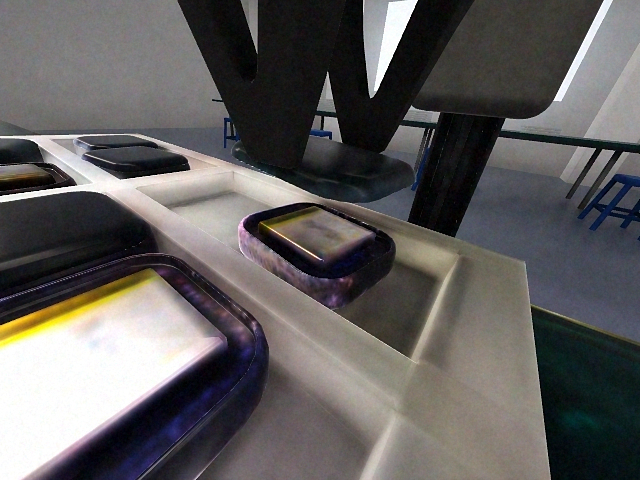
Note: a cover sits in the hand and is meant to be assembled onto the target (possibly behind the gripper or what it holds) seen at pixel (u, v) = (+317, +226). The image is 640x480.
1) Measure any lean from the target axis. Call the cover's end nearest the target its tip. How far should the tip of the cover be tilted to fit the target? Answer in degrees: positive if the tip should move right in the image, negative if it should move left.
+3°

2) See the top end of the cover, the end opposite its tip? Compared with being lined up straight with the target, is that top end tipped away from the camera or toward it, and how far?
Toward the camera, 3 degrees.

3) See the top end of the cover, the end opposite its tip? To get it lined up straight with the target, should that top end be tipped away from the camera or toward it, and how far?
Away from the camera, 3 degrees.

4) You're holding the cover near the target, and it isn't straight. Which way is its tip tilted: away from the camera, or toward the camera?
away
